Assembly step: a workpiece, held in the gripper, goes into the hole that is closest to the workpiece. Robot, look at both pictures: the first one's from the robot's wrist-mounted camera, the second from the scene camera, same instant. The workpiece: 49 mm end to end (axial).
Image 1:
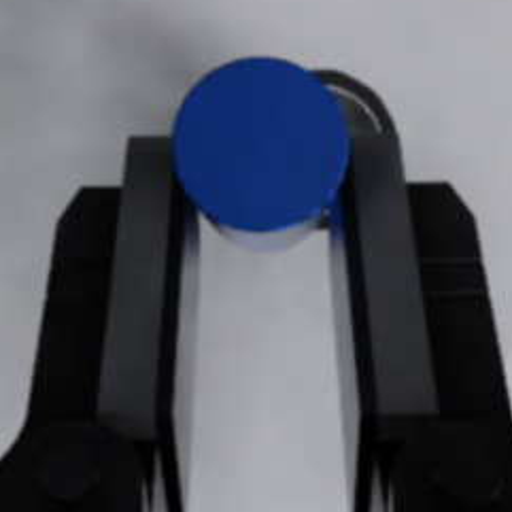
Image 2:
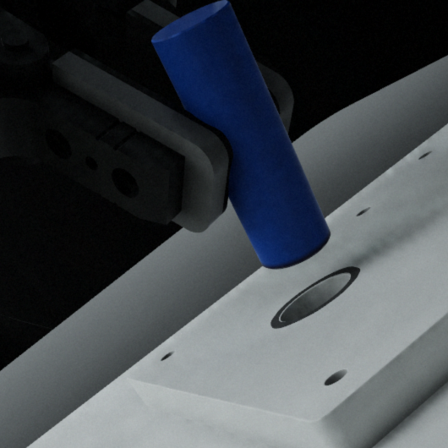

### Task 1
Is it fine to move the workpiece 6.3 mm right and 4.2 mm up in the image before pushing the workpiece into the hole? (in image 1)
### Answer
No. Tilt the workpiece's tail end 2° left and 13° down in the image, pivoting on its leading end. Then make that move, and guide it straight in.
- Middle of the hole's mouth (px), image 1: [316, 149]
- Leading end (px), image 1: [264, 189]
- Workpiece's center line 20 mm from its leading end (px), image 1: [263, 174]
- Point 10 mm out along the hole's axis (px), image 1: [315, 159]
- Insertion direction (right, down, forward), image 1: [0.14, -0.10, 0.99]
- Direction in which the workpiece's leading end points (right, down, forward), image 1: [0.09, 0.12, 0.99]
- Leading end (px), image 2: [296, 249]
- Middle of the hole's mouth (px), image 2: [314, 297]
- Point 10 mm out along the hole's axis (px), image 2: [288, 256]
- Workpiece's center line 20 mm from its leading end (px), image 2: [256, 163]
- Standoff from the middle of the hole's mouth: 9.0 mm
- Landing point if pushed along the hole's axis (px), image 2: [318, 284]
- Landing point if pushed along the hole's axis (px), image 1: [268, 180]
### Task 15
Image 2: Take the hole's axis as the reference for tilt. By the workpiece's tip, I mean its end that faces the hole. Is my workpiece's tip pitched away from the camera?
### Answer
Yes.
